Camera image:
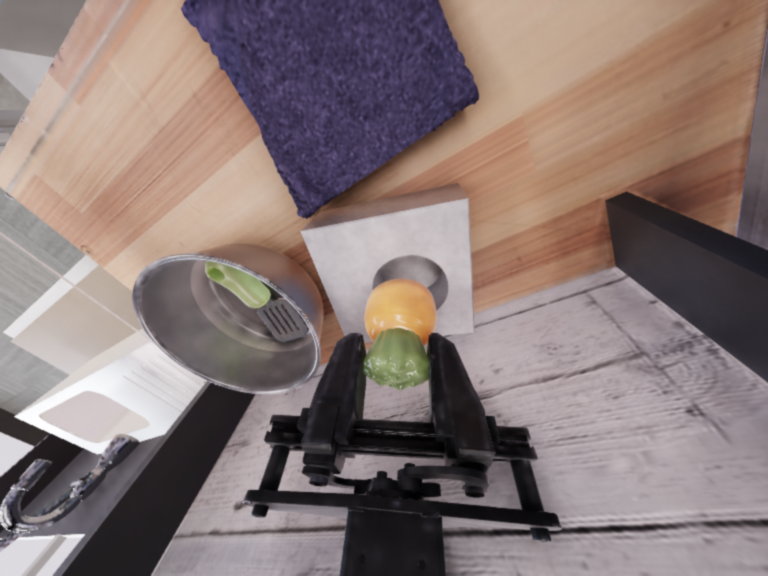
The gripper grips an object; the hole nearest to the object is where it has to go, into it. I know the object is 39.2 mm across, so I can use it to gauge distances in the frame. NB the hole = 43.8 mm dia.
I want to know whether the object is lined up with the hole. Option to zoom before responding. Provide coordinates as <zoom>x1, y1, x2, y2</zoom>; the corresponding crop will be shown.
<zoom>300, 200, 530, 430</zoom>
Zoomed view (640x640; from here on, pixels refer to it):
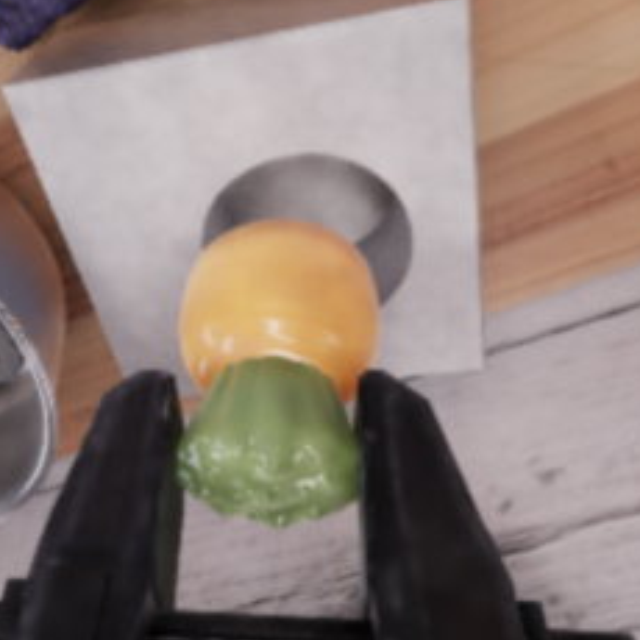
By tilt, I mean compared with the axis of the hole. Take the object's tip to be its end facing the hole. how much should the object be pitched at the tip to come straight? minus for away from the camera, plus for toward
-9.8°
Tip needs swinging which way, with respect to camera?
Away from the camera.
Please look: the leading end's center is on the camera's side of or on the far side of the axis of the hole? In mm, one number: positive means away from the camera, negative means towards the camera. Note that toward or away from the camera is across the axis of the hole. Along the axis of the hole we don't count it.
+6
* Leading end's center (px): [282, 279]
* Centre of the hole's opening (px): [305, 249]
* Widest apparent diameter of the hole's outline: 211 px
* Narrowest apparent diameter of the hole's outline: 177 px
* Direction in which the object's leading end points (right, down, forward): [0.09, -0.69, 0.72]
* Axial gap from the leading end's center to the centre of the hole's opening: 3 mm
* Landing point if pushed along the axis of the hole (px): [282, 272]
